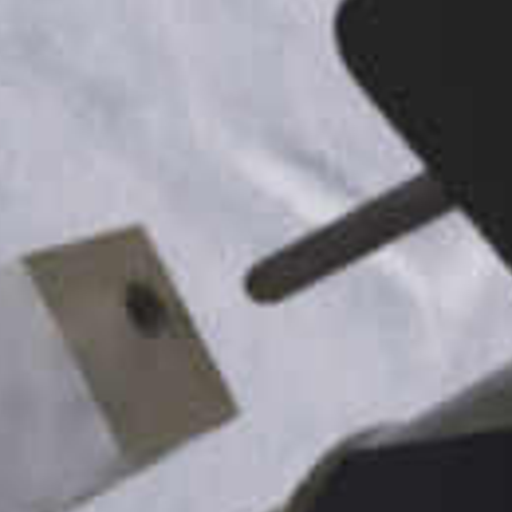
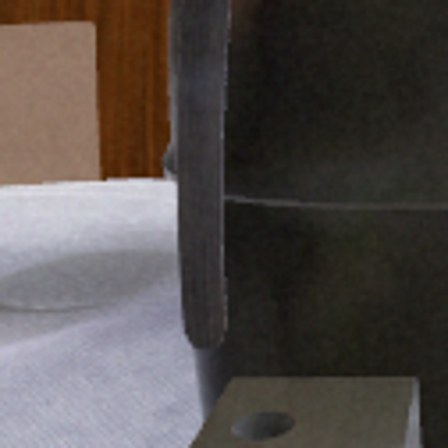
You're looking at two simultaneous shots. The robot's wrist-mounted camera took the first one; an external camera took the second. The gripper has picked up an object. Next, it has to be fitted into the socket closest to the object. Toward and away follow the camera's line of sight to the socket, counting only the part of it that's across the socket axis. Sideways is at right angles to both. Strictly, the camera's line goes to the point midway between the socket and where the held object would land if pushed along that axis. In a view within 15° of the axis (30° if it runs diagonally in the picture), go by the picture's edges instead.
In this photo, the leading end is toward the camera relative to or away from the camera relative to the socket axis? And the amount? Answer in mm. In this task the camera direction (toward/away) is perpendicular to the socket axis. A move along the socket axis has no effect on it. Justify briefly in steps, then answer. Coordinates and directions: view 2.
View 2: leading end at (206, 344), socket at (263, 425)
View 1: leading end at (253, 289), socket at (148, 311)
Let g be the gap along the axis, d the offset away from view 2's camera, and s the offset to the right in view 2
s ≈ -4.9 mm
In view 2 it looks 8.4 mm out along the axis: 0.91 g + 0.41 d + 0.01 s = 8.4
In view 1 it looks 3.3 mm across the axis (down is positive): 0.98 d + 0.19 s = 3.3
Solving: g = 7.3 mm, d = 4.3 mm
Answer: away, 4.3 mm
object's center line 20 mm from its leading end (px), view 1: (426, 197)
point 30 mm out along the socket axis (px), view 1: (409, 158)
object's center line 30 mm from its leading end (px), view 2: (204, 26)
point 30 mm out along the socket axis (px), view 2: (246, 107)
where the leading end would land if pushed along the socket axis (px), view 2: (214, 413)
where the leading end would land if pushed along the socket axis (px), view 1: (192, 325)
